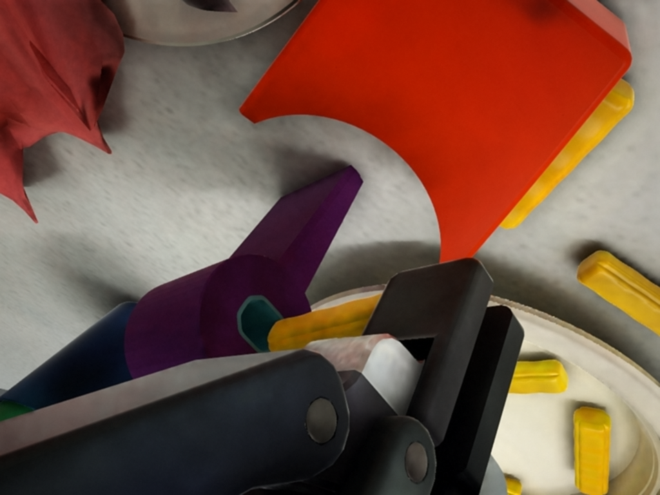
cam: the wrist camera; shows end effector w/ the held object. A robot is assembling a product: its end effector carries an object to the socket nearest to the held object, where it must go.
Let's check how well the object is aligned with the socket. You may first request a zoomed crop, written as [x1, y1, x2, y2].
[200, 250, 380, 430]
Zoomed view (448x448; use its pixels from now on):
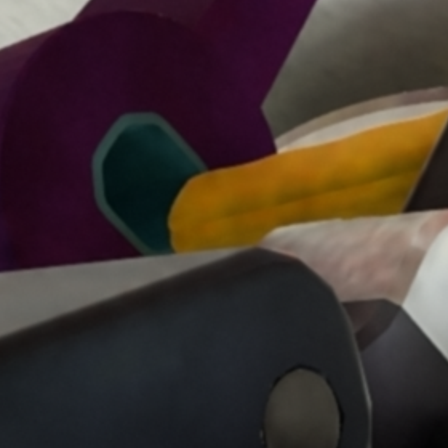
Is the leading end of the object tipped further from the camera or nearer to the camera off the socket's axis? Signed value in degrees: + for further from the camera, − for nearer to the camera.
-5
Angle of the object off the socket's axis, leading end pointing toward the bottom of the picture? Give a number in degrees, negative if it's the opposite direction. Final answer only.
1
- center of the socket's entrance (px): [154, 186]
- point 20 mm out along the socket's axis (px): [284, 154]
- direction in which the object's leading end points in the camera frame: [-0.76, 0.27, 0.59]
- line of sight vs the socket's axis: 40 degrees
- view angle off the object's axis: 46 degrees
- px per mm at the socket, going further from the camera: 7.2
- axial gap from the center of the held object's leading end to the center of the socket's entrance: 5.9 mm
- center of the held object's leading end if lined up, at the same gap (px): [190, 177]
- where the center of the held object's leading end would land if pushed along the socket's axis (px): [165, 246]
